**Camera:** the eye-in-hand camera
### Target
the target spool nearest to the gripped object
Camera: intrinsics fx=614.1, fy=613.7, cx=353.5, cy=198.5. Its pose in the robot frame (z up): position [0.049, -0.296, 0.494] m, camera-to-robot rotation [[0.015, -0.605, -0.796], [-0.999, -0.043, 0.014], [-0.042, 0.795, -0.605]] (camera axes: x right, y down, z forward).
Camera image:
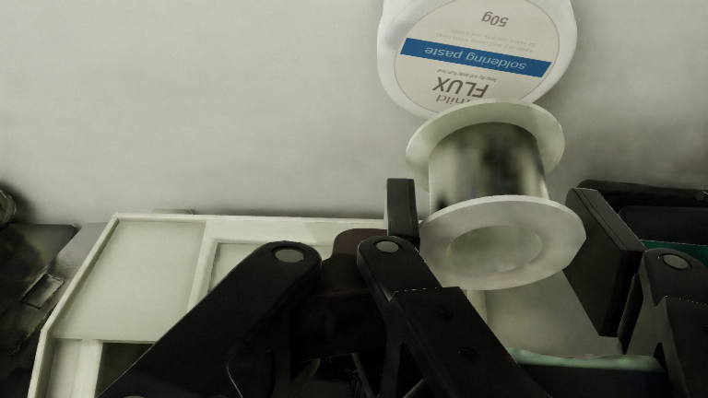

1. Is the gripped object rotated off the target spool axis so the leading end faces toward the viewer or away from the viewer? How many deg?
Toward, 1°
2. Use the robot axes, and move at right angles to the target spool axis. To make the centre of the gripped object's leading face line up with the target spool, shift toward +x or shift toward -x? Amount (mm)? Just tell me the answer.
+x, 7.7 mm
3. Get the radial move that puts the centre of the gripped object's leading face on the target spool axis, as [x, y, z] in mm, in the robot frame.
[7.7, 1.3, 0.0]
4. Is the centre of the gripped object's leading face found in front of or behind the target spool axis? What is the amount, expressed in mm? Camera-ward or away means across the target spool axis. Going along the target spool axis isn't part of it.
Behind, 7.8 mm
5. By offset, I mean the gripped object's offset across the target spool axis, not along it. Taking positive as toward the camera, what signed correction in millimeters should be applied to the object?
+7.8 mm
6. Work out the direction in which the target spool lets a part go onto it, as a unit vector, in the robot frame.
[0.00, 0.00, -1.00]
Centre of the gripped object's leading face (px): [482, 153]
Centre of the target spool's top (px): [474, 61]
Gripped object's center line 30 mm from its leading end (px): [491, 243]
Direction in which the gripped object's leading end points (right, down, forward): [0.04, -0.81, 0.59]
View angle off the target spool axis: 41°
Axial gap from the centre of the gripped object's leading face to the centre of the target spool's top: 30.2 mm
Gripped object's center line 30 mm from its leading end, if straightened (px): [492, 241]
